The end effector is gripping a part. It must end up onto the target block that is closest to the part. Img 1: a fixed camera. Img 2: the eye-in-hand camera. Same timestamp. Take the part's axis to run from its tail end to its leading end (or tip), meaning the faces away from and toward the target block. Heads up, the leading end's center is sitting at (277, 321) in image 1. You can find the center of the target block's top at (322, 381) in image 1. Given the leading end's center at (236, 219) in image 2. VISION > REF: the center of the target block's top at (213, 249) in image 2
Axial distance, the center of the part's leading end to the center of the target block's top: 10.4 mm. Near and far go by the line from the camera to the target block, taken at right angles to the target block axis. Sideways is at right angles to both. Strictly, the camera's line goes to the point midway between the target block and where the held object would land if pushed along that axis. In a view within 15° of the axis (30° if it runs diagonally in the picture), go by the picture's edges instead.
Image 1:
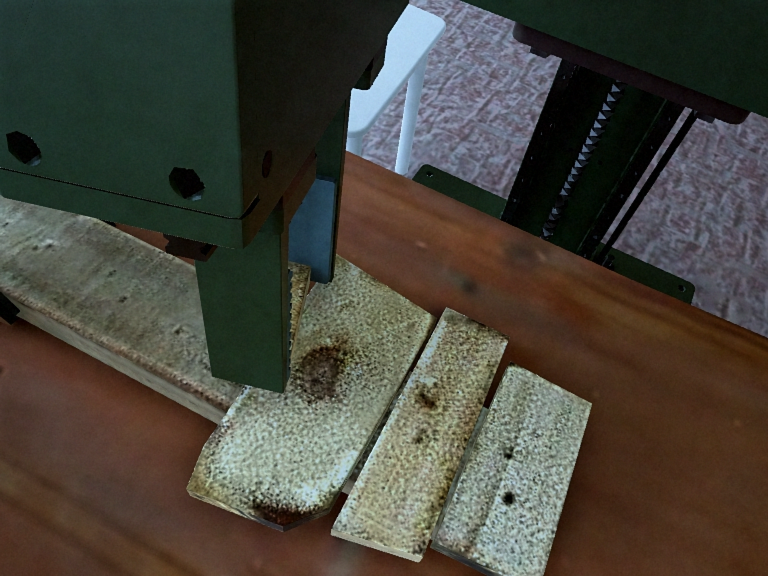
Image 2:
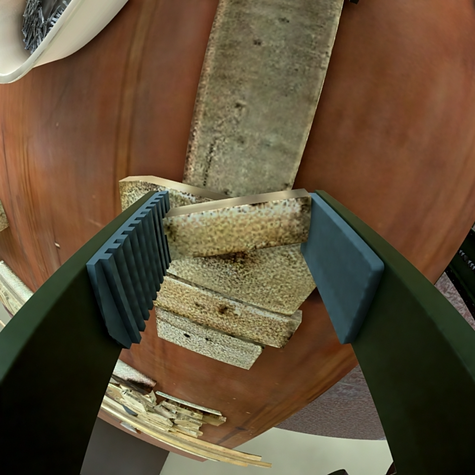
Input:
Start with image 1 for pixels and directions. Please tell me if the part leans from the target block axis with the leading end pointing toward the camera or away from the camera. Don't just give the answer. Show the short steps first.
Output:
If it were straight, the part would be seen about 31° from end-on
It's seen about 46° from end-on
Its tail end leans 46 - 31 = 15° away from the camera, so its leading end points toward the camera
Final answer: toward

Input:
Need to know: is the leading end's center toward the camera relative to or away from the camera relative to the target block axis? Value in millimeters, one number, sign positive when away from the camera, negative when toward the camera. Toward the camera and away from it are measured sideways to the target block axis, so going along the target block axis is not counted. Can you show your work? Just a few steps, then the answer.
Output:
Image 1: leading end at (277, 321), target block at (322, 381)
Image 2: leading end at (236, 219), target block at (213, 249)
Let g be the gap along the axis, d the offset away from image 1's camera, and s the offset to the right in image 1
s ≈ -14.9 mm
In image 1 it looks 21.2 mm out along the axis: 0.43 g + 0.9 d + 0.07 s = 21.2
In image 2 it looks -13.4 mm out along the axis: 0.61 g - 0.61 d + 0.5 s = -13.4
Solving: g = 10.1 mm, d = 19.9 mm
Final answer: 19.9

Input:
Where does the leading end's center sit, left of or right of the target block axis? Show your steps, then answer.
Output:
Leading end at (277, 321), target block at (322, 381)
Gap along the axis ≈ 10.4 mm
Pushed straight on, it lands at (278, 336)
Its miss has a component of 41.1 px left
Scale that way ≈ 2.76 px/mm
Offset = 41.1 / 2.76 = 14.9 mm
Final answer: left

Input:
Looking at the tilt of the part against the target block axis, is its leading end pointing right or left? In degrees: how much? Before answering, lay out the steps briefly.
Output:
Leading end at (277, 321)
10 mm back along its center line: (278, 301)
If it were straight, that would be at (275, 306)
The difference has a component of 2.3 px right
At about 2.93 px/mm, that's 2.3 / 2.93 = 0.8 mm
Its tail end leans asin(0.8 / 10) = 5° that way, so its leading end points left
Final answer: left, 5°

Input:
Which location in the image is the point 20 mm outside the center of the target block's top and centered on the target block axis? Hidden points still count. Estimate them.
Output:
(322, 355)

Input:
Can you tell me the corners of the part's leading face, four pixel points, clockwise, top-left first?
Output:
(268, 275), (310, 281), (288, 376), (238, 370)

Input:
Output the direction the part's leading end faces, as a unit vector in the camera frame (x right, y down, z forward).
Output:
[-0.14, 0.75, 0.64]

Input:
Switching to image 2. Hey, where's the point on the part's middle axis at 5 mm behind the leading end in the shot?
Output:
(236, 225)

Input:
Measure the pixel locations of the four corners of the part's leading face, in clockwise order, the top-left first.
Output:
(164, 209), (303, 188), (305, 230), (176, 248)

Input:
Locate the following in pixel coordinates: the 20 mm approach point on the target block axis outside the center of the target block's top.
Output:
(196, 276)

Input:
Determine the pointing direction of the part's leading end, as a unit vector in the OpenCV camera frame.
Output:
[-0.01, -0.47, 0.88]

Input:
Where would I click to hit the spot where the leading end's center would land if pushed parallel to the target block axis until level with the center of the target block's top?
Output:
(243, 208)

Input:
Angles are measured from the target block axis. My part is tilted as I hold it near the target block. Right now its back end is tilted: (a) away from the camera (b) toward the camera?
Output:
b

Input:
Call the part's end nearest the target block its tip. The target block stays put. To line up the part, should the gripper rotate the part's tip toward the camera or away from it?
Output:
Rotate the tip 8° toward the camera.
